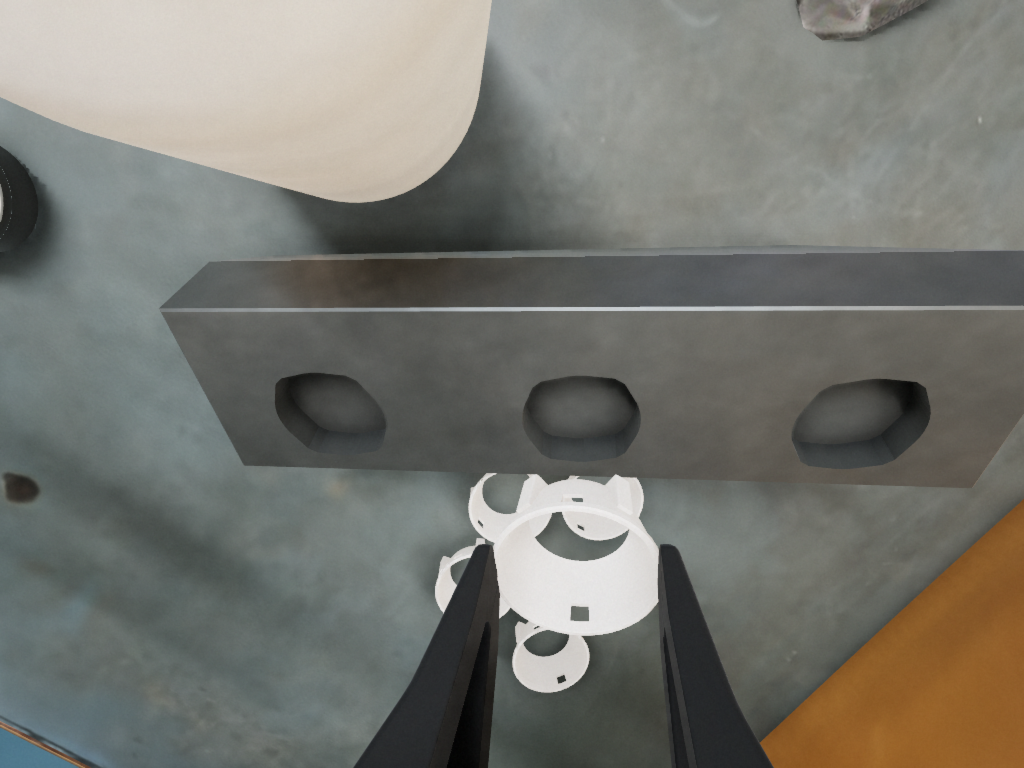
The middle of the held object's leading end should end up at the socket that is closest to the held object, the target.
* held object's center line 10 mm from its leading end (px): [576, 551]
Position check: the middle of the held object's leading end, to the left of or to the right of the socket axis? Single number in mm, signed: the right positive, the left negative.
-0.4
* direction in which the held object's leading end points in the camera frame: [0.14, -0.45, 0.88]
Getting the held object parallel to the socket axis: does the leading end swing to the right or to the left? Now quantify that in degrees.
2° left
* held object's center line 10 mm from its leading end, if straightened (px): [578, 558]
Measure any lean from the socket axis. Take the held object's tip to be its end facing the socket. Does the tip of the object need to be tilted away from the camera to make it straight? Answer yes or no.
no
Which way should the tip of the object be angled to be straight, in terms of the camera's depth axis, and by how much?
Toward the camera, 13°
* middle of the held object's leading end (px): [578, 523]
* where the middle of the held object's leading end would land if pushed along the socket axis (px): [579, 422]
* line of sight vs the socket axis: 43°
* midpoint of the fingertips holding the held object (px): [574, 555]
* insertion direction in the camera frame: [0.10, -0.64, 0.76]
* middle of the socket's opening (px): [580, 421]
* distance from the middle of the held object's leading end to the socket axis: 0.4 mm
